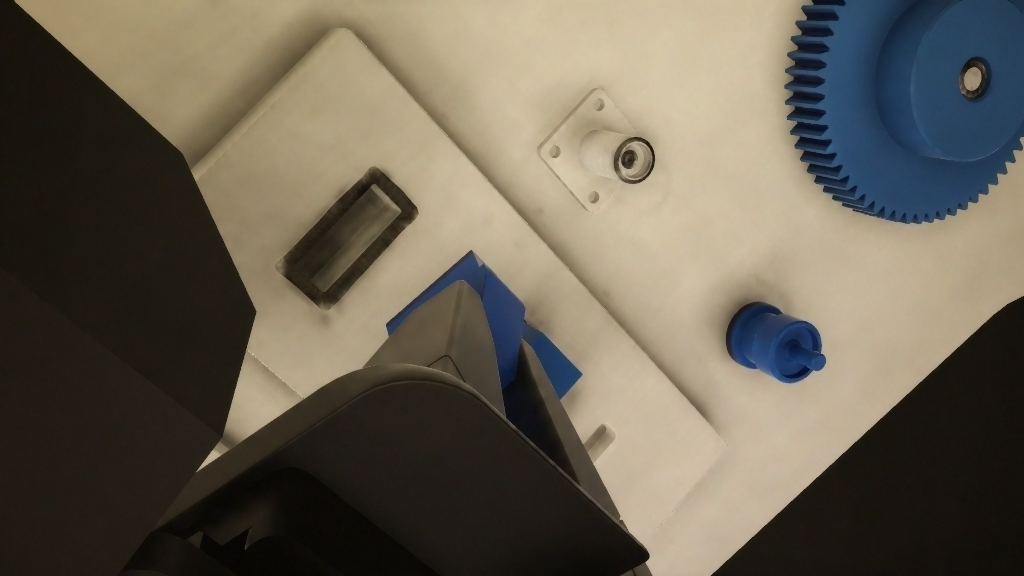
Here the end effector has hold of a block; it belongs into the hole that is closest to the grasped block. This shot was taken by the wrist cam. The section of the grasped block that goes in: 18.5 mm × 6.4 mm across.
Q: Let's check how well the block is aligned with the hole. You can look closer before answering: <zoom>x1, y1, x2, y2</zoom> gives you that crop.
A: <zoom>250, 90, 570, 410</zoom>
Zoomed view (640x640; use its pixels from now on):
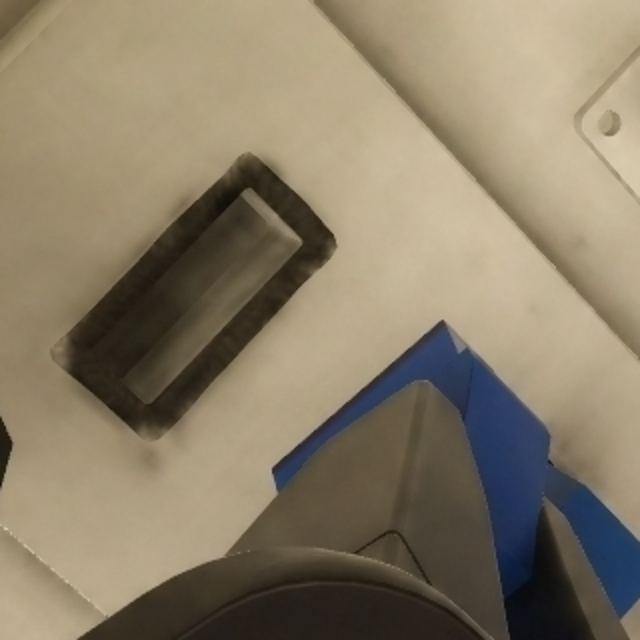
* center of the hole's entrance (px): [199, 297]
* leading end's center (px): [382, 419]
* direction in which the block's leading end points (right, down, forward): [-0.21, -0.43, 0.88]
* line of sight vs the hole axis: 19 degrees
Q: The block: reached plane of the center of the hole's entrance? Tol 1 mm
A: no
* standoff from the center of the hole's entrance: 17.2 mm
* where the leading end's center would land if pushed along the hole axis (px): [313, 373]
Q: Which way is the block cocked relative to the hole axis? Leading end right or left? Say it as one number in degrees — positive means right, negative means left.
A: 11
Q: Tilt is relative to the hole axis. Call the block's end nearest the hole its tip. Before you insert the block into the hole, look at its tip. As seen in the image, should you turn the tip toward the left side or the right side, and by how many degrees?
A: The left side, 11 degrees
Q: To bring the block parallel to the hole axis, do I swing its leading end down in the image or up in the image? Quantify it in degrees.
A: 11 degrees down
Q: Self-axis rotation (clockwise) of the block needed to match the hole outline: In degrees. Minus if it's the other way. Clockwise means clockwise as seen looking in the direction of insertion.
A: 1
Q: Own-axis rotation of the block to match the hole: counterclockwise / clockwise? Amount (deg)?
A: 1 degree clockwise
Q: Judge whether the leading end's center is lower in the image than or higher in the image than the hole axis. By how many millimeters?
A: 7.6 mm lower
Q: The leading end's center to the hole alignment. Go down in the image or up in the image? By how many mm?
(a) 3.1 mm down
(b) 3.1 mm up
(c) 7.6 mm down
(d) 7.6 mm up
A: d
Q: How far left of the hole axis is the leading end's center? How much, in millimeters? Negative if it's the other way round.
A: -9.9
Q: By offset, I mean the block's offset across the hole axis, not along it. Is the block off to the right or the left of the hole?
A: It's off to the right.
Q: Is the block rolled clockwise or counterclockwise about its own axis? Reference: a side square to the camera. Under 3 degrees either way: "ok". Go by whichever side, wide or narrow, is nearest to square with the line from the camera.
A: counterclockwise
